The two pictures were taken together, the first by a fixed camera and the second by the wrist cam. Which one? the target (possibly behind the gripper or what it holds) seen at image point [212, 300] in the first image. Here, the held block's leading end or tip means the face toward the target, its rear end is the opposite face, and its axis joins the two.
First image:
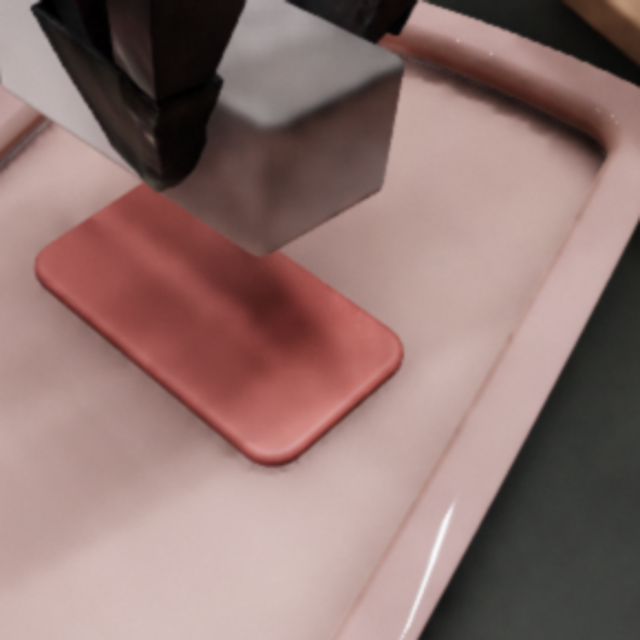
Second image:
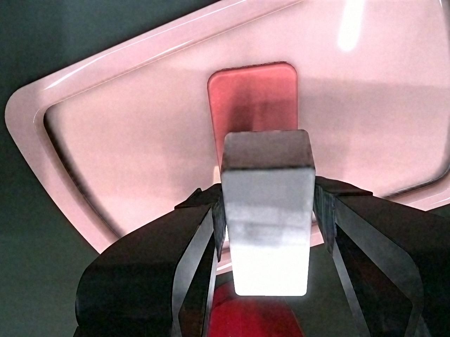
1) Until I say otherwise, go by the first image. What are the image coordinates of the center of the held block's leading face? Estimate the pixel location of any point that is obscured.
(181, 142)

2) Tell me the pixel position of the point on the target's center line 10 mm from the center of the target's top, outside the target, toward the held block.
(211, 267)

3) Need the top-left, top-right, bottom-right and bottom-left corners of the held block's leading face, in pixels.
(1, 93), (121, 46), (382, 195), (259, 267)

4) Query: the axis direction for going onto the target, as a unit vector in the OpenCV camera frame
[0.02, 0.57, 0.82]

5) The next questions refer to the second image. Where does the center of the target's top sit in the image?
(257, 141)

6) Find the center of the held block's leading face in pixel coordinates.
(267, 198)

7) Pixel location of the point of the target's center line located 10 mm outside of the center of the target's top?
(259, 151)

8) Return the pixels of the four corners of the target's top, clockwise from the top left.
(204, 74), (298, 61), (299, 196), (224, 205)

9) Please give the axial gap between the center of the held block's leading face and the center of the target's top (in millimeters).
37

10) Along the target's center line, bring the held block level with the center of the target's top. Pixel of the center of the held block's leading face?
(256, 154)

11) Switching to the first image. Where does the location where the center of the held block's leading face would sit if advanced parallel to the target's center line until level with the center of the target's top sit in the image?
(189, 280)

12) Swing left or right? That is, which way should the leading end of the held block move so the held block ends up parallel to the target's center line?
Right

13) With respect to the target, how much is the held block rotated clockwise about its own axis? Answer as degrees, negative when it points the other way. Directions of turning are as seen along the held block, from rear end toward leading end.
+1

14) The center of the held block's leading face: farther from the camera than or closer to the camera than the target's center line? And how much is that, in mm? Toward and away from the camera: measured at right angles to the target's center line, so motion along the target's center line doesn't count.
6 mm farther

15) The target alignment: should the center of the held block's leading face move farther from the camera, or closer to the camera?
Closer

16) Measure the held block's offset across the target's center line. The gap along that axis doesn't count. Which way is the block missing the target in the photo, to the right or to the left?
It's missing it to the left.

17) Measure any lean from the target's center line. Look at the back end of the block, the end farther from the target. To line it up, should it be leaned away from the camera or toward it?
Toward it

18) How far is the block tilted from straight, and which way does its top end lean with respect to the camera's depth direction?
8 degrees, top end away from the camera
